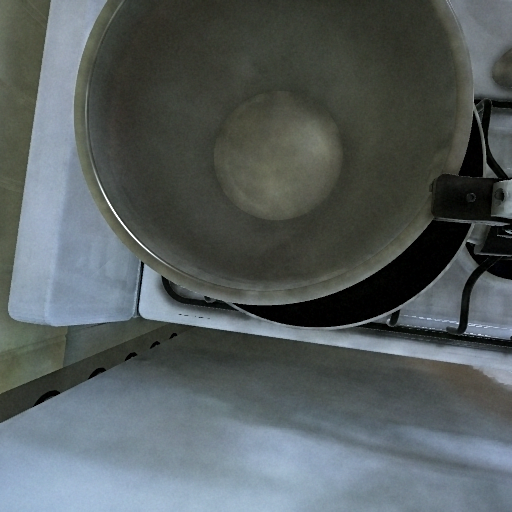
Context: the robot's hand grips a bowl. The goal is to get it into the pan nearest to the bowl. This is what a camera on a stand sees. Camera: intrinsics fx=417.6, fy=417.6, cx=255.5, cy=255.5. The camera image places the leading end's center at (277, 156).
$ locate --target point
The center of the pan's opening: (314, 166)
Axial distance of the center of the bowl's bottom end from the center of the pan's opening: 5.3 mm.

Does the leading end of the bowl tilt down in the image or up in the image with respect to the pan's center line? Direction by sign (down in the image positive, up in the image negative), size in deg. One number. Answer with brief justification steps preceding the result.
Leading end at (277, 156)
50 mm back along its center line: (272, 138)
If it were straight, that would be at (273, 136)
The difference has a component of 1.9 px down in the image
At about 1.43 px/mm, that's 1.9 / 1.43 = 1.3 mm
Its back end leans asin(1.3 / 50) = 1° that way, so its leading end points up in the image
Final answer: -1
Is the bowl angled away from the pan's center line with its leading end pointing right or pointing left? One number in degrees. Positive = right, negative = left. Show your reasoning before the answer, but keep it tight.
Leading end at (277, 156)
50 mm back along its center line: (272, 138)
If it were straight, that would be at (273, 136)
The difference has a component of 1.0 px left
At about 1.45 px/mm, that's 1.0 / 1.45 = 0.7 mm
Its back end leans asin(0.7 / 50) = 1° that way, so its leading end points right
Final answer: 1
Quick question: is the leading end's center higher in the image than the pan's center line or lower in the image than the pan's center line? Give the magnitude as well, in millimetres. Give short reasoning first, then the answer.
Leading end at (277, 156), pan at (314, 166)
Gap along the axis ≈ 5.3 mm
Pushed straight in, it lands at (277, 157)
Its miss has a component of 9.4 px up in the image
Scale that way ≈ 1.21 px/mm
Offset = 9.4 / 1.21 = 7.8 mm
Final answer: Higher, 7.8 mm
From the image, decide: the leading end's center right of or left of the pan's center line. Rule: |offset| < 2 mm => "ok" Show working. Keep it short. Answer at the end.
Leading end at (277, 156), pan at (314, 166)
Gap along the axis ≈ 5.3 mm
Pushed straight in, it lands at (277, 157)
Its miss has a component of 36.7 px left
Scale that way ≈ 1.23 px/mm
Offset = 36.7 / 1.23 = 29.8 mm
Final answer: Left
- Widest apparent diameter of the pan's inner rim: 326 px
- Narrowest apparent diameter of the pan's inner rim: 315 px
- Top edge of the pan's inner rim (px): (313, 8)
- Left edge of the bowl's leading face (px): (211, 158)
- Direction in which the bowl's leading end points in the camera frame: [0.12, 0.01, 0.99]
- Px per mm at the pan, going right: 1.2
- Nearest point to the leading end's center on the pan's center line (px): (314, 164)
